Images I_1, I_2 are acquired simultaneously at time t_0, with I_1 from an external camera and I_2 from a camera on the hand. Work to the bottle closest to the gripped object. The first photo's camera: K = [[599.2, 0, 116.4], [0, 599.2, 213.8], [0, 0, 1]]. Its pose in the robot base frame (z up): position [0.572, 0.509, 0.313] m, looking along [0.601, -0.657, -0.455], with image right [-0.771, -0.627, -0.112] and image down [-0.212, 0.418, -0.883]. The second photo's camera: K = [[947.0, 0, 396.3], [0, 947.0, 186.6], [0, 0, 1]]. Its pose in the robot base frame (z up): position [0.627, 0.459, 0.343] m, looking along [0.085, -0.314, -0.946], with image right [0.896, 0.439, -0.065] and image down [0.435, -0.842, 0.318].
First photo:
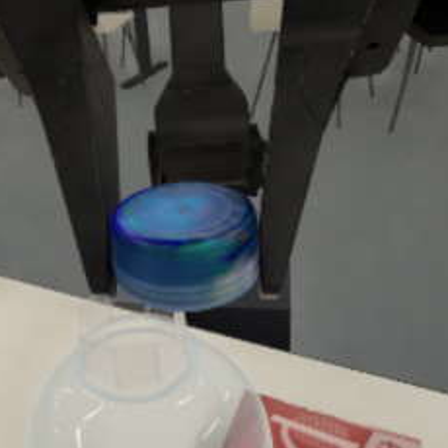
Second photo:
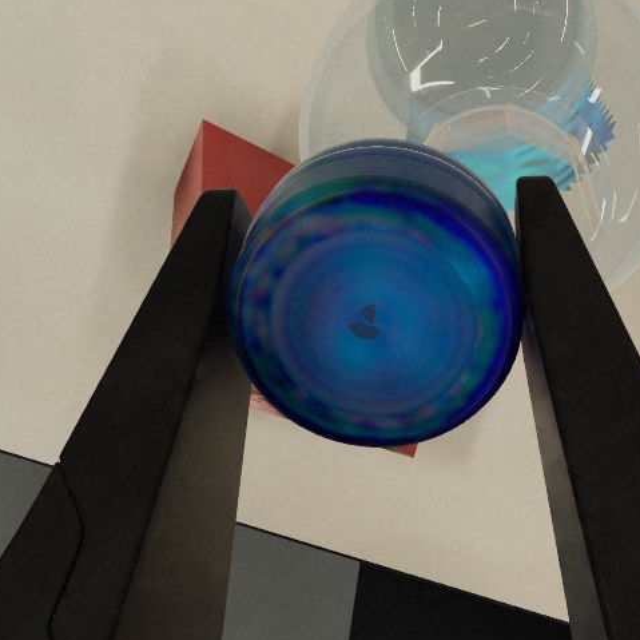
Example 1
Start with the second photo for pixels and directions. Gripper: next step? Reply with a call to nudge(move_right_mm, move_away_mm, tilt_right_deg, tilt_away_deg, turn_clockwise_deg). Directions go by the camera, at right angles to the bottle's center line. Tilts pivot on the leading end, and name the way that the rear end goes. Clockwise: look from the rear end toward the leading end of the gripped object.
nudge(14.5, -1.2, 0, 0, 0)
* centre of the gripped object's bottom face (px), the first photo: [186, 269]
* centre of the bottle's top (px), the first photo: [128, 312]
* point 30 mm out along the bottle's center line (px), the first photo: [114, 202]
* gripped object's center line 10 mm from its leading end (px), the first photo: [183, 231]
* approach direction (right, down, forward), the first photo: [0.11, 0.88, 0.46]
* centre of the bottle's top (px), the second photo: [501, 225]
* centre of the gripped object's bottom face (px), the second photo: [383, 265]
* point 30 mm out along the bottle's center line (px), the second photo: [513, 331]
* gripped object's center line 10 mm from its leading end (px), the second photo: [377, 302]
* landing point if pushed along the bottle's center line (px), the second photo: [390, 229]
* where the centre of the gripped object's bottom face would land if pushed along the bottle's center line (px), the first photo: [189, 313]

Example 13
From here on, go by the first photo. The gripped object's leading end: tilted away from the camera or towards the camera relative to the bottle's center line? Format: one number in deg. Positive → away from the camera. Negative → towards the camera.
-0.5
